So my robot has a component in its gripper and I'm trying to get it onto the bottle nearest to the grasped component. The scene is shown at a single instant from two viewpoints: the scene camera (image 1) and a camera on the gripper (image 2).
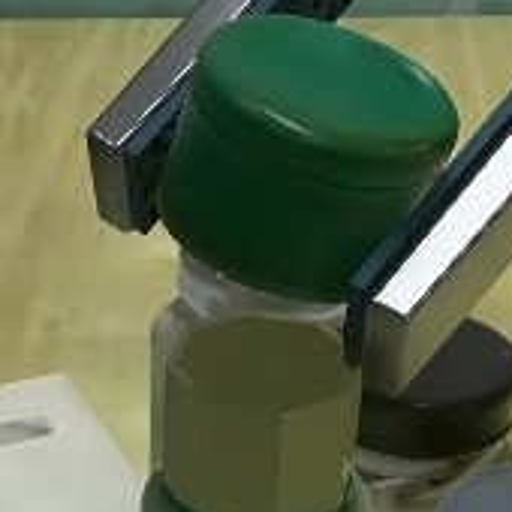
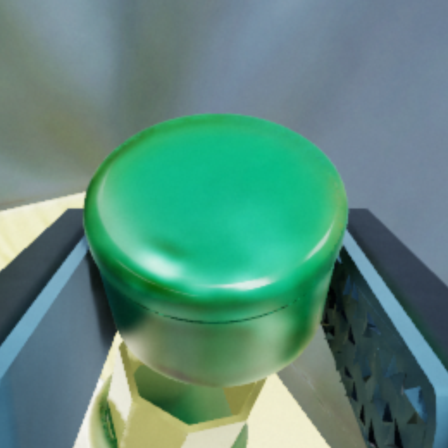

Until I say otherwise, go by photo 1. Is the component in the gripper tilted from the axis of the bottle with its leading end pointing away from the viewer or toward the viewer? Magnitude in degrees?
3.2° away

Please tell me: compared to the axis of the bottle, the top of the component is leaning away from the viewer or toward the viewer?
Toward

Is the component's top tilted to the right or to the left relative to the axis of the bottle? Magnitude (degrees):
14.8° right
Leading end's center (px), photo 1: (275,231)
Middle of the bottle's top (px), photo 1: (265,359)
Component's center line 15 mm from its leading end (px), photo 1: (312,133)
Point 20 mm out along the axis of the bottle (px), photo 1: (274,231)
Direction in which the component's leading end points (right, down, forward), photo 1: [-0.22, 0.70, 0.68]
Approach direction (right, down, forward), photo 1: [0.02, 0.77, 0.63]
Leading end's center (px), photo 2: (217,290)
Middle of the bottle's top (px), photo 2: (194,360)
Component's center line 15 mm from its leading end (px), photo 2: (215,229)
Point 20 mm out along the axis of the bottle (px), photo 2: (219,294)
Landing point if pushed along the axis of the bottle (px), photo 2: (192,358)
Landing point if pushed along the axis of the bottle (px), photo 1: (267,361)

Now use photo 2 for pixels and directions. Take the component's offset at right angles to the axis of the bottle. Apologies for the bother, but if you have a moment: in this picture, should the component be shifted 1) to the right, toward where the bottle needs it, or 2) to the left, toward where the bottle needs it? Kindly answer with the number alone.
1

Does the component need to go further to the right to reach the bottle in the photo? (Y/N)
Y
